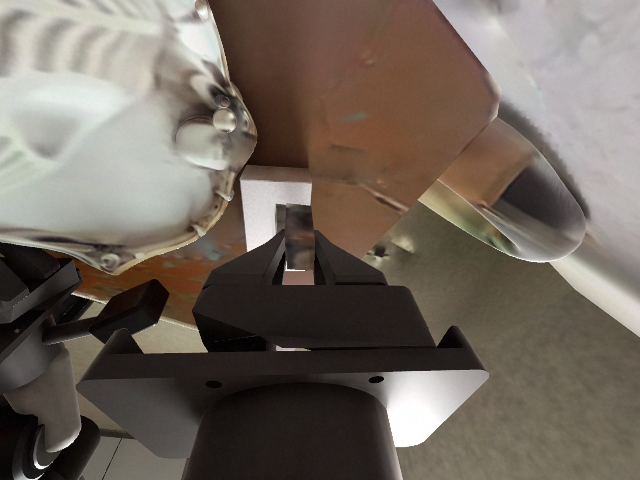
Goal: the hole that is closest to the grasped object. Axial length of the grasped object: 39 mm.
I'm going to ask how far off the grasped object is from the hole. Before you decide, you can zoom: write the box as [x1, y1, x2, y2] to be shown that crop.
[240, 140, 370, 270]
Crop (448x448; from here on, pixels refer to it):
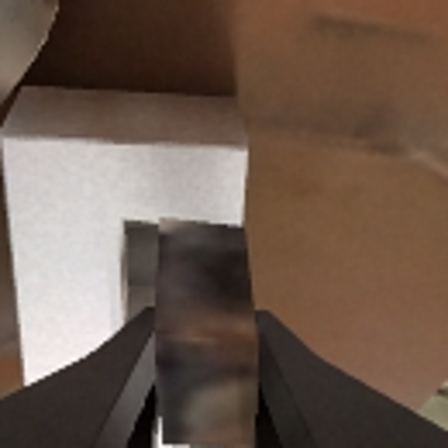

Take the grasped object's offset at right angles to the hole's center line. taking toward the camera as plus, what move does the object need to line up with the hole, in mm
-8.8 mm

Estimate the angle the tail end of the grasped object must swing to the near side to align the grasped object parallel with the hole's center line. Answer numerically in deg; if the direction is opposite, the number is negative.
-2
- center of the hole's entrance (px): [167, 283]
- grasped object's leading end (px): [201, 279]
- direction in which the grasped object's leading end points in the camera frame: [-0.11, -0.53, 0.84]
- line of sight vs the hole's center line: 30°
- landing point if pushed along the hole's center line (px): [199, 249]
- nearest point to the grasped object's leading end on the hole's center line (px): [167, 315]
